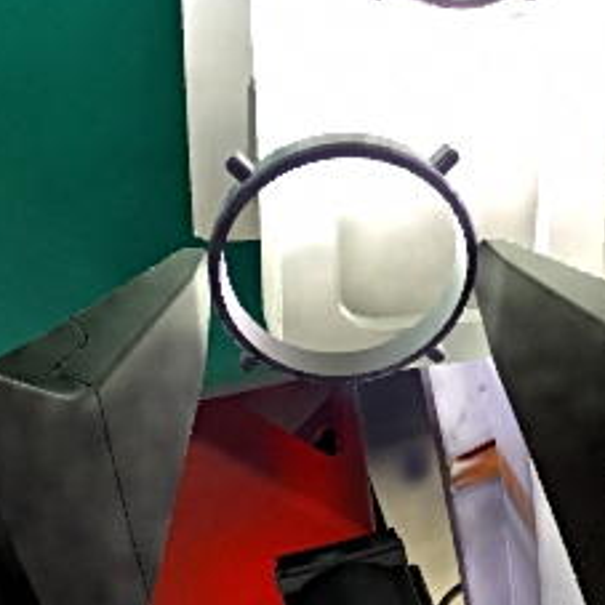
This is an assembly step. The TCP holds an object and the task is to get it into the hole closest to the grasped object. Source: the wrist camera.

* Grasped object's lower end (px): x=341, y=256
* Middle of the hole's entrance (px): x=448, y=214
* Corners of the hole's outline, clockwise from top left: x=333, y=96, x=558, y=93, x=540, y=313, x=331, y=335
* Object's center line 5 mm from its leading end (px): x=344, y=269
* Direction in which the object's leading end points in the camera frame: [0.00, -0.28, 0.96]
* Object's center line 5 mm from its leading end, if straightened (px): x=347, y=266
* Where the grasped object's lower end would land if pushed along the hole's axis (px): x=321, y=220
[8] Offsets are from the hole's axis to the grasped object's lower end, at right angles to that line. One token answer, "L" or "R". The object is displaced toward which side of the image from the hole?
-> L
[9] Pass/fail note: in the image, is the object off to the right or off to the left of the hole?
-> Off to the left
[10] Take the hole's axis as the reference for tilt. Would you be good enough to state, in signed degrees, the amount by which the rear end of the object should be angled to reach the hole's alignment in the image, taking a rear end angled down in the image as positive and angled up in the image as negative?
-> -7°
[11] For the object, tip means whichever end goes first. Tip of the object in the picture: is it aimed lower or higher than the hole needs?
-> higher
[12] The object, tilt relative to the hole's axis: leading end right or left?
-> Right
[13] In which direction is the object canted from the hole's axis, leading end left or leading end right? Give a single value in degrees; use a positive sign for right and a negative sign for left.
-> 6
